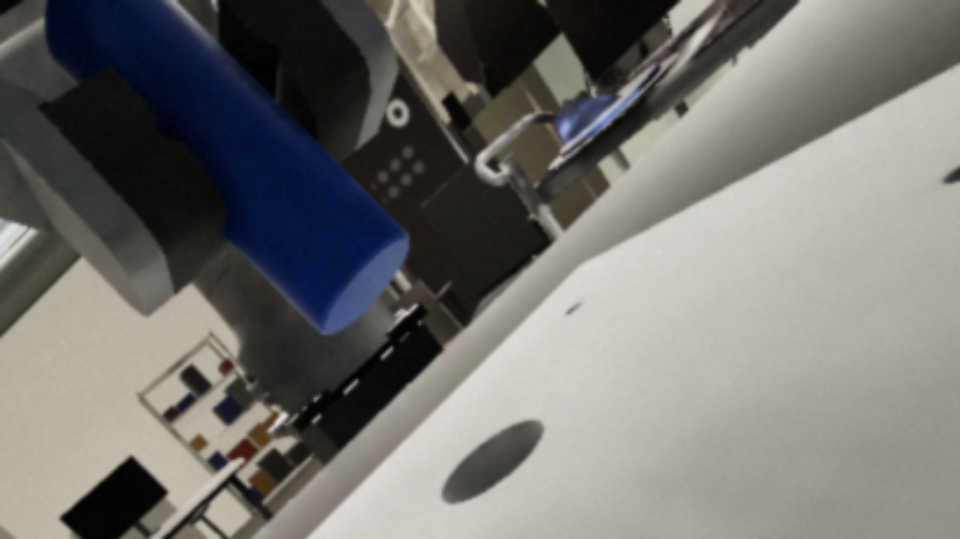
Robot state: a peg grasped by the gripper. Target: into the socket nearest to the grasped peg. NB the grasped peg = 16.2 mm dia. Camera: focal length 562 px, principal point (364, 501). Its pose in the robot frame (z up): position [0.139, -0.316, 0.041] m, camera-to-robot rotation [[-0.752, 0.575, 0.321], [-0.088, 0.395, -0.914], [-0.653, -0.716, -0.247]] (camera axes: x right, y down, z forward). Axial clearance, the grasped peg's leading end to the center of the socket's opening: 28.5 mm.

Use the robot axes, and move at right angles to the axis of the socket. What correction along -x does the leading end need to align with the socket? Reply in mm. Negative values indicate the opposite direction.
-1.6

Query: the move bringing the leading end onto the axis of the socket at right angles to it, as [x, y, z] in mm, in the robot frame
[1.6, 0.5, 0.0]

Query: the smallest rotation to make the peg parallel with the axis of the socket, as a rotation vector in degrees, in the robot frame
[-13, -7, 0]

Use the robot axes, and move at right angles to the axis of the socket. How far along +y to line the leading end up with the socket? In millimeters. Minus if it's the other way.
0.5

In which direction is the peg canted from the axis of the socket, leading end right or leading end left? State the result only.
Right

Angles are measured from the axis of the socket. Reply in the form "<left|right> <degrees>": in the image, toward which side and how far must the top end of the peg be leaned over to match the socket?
right 6

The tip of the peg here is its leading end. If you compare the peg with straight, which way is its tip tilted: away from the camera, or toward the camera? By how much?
Toward the camera, 13 degrees

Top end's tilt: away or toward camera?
away

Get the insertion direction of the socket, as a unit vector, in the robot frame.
[0.00, 0.00, -1.00]

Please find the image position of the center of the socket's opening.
(489, 460)

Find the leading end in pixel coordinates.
(366, 289)

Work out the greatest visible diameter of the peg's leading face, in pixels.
131 px

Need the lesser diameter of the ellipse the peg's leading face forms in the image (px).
33 px

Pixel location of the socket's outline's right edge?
(540, 421)

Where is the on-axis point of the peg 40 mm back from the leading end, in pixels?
(148, 68)

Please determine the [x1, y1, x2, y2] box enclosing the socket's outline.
[440, 419, 542, 502]

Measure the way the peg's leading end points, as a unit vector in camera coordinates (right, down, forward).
[0.70, 0.71, 0.00]

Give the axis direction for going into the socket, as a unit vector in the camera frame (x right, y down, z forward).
[0.65, 0.72, 0.25]

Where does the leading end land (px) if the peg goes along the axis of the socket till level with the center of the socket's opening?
(498, 452)

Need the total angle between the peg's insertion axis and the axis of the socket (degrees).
15°
